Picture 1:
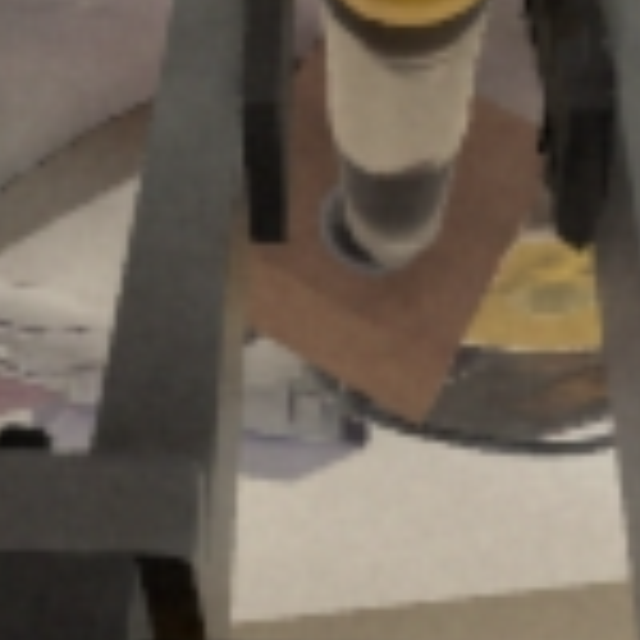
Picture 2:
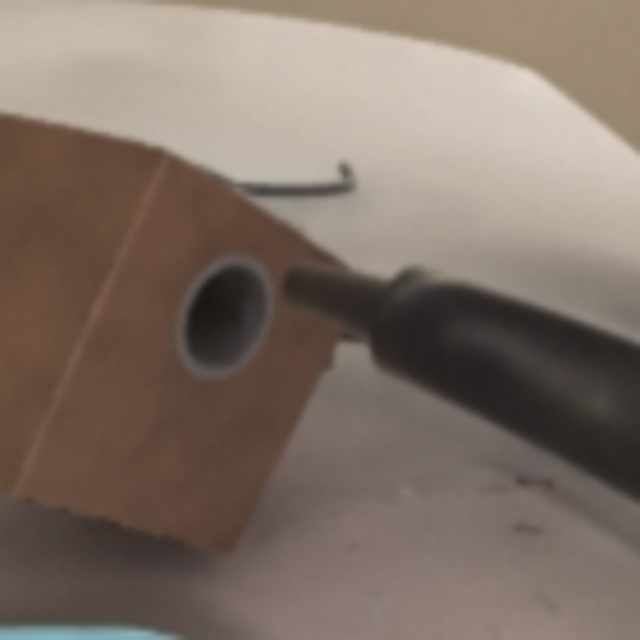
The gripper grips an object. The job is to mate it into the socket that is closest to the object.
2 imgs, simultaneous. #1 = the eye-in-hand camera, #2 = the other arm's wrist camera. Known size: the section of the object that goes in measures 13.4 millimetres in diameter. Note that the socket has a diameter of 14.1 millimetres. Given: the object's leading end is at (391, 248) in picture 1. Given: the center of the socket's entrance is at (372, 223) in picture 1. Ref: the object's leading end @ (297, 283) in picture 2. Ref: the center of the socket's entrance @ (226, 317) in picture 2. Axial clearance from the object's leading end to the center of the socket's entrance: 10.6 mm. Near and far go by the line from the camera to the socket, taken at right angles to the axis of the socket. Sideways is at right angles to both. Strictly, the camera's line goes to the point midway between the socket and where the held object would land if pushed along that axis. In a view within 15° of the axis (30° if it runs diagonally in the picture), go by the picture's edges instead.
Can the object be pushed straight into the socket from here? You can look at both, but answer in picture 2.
Not yet. Tilt the object's tail end 3 degrees down in the image and 6 degrees toward the camera, pivoting on its leading end. Move the object 7.2 mm down in the image and 4.6 mm away from the camera. Then guide it straight in.
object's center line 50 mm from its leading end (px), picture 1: (398, 97)
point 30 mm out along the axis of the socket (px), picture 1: (397, 140)
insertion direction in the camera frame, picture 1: [-0.06, 0.54, 0.84]
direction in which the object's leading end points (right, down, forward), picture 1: [0.05, 0.54, 0.84]
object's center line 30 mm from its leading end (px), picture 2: (548, 378)
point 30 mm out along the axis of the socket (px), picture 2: (439, 410)
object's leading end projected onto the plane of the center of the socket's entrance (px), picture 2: (223, 256)
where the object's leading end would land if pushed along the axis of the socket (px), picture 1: (382, 274)
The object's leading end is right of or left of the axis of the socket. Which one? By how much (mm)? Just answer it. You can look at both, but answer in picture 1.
right, 4.0 mm
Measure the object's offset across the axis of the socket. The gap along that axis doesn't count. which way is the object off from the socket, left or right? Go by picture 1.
right
